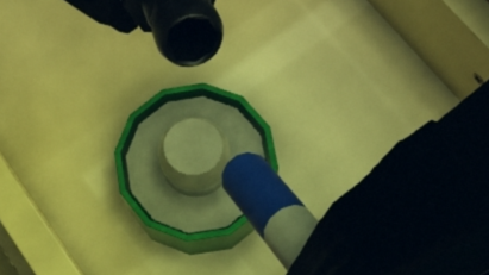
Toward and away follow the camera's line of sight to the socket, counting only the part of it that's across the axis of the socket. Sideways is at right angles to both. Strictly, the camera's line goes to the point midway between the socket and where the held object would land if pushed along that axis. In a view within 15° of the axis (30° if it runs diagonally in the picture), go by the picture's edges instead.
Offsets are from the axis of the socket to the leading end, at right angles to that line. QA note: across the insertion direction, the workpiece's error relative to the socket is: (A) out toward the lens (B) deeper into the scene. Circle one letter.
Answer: B
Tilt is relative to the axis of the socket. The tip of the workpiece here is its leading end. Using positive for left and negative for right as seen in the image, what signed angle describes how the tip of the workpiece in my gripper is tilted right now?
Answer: 11.1°
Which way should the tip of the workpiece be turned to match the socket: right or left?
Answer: Right
